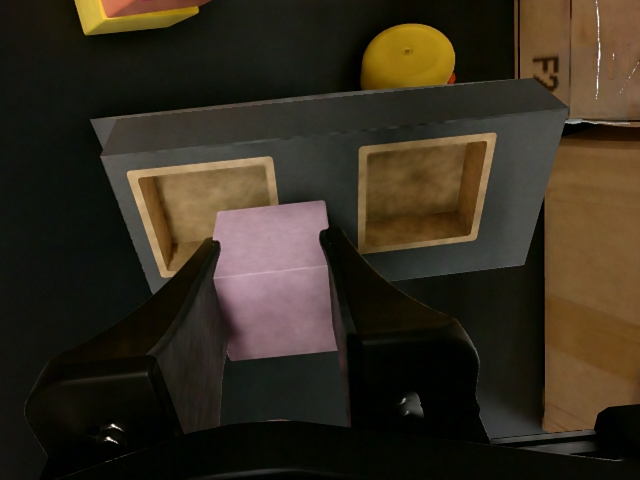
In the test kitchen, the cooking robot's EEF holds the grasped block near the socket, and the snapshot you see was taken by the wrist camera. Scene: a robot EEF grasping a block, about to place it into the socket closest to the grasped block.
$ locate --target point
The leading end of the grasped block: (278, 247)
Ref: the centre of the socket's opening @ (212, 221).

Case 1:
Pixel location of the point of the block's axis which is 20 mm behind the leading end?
(277, 287)
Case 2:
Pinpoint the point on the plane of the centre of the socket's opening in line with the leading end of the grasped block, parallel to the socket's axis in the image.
(277, 243)
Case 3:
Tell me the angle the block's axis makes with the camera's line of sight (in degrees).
38
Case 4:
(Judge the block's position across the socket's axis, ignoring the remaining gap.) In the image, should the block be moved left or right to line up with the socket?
Left
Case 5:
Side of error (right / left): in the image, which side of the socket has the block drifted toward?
Right
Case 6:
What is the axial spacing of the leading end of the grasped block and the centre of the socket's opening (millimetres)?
2.1
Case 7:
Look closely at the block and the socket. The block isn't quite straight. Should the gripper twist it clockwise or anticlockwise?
clockwise
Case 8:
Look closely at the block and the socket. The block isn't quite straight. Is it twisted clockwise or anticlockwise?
anticlockwise
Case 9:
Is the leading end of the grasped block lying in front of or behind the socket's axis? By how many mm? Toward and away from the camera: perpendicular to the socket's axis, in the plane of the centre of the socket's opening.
9.4 mm behind
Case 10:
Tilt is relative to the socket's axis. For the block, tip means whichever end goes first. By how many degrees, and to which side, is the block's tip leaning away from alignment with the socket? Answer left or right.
3 degrees, right
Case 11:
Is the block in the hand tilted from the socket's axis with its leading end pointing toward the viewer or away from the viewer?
away
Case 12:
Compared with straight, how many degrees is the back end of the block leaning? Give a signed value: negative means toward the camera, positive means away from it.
-2°
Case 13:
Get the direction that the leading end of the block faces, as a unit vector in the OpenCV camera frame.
[-0.07, -0.60, 0.80]
